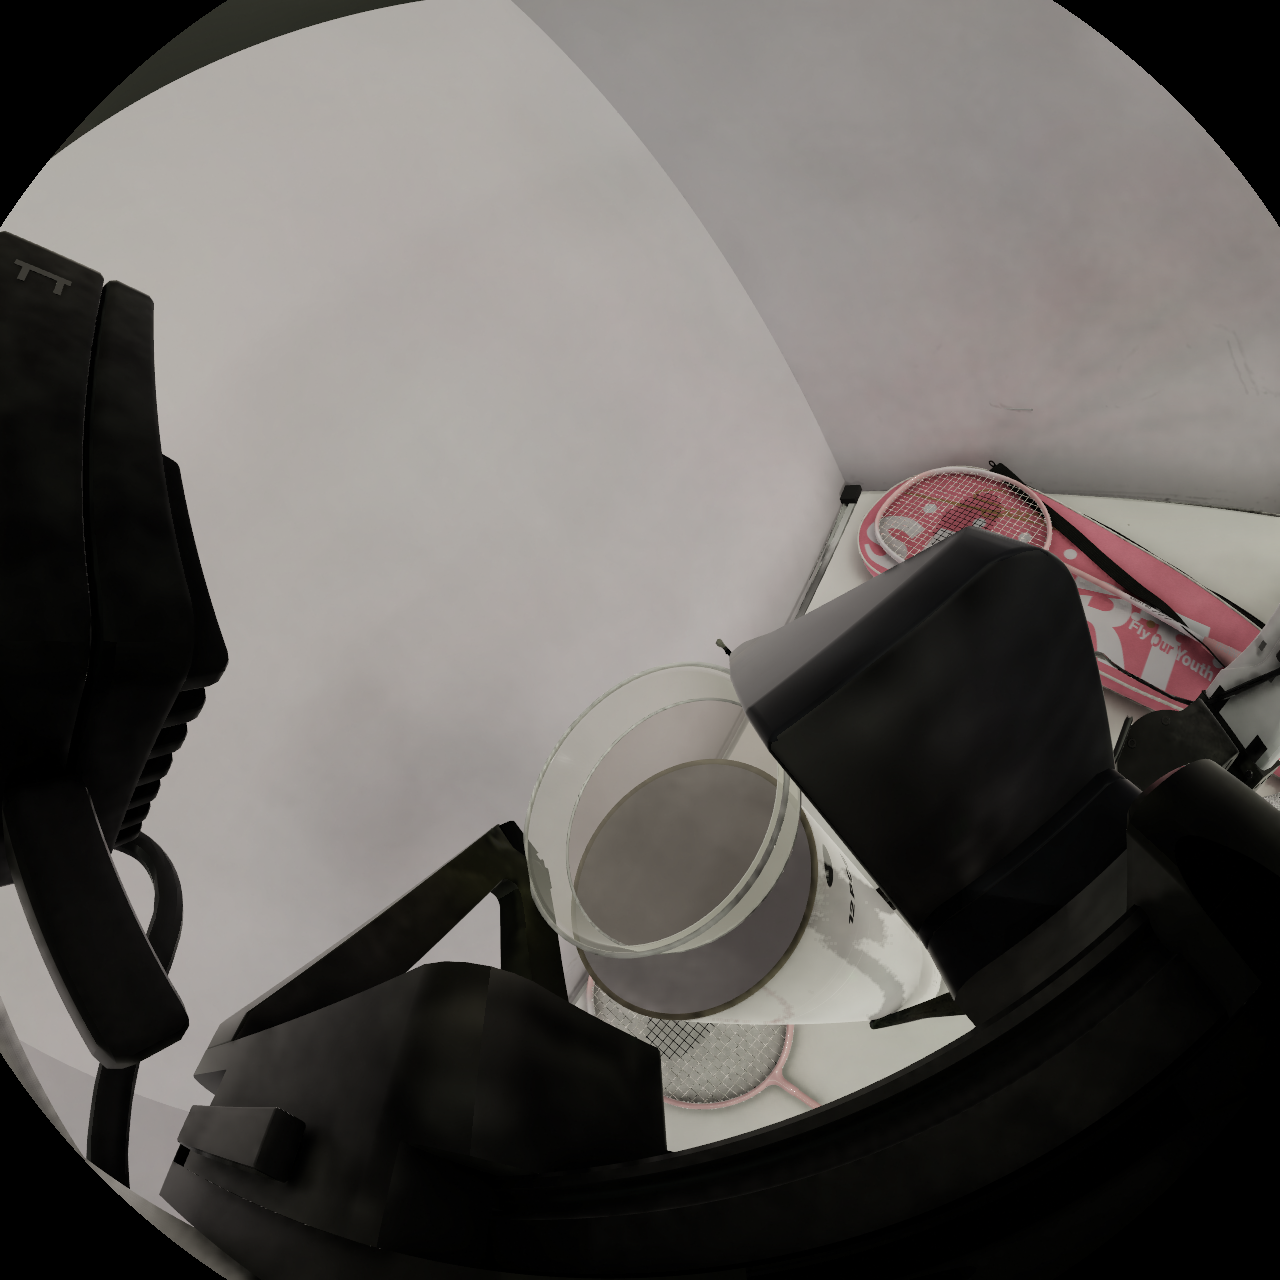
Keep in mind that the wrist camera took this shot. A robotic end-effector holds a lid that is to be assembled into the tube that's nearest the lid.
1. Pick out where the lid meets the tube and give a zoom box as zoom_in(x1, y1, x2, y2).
zoom_in(340, 600, 930, 1190)
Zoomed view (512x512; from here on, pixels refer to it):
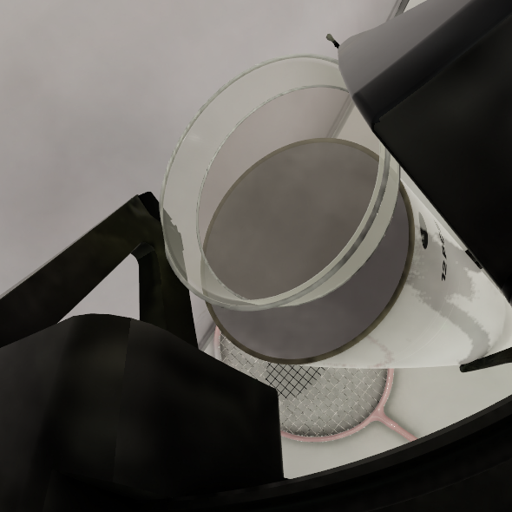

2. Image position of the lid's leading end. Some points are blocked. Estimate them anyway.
[287, 189]

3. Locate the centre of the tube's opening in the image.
[294, 244]

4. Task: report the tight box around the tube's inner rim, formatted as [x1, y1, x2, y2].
[204, 142, 408, 359]

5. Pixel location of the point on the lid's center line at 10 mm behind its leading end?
[264, 175]

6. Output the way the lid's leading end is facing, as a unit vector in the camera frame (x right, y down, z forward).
[0.58, 0.56, 0.59]

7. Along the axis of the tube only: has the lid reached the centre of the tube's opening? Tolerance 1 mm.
No

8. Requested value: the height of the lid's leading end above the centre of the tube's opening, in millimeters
10.8

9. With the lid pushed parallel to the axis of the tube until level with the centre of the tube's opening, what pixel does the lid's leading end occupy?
[307, 203]

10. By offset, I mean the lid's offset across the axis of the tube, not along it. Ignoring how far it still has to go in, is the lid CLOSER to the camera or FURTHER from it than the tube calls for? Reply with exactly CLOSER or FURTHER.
FURTHER

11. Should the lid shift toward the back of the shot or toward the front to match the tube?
Toward the front

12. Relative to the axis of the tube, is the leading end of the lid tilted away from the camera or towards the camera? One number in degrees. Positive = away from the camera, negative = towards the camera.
-0.4

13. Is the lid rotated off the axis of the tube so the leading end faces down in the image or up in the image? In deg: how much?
2.5° up
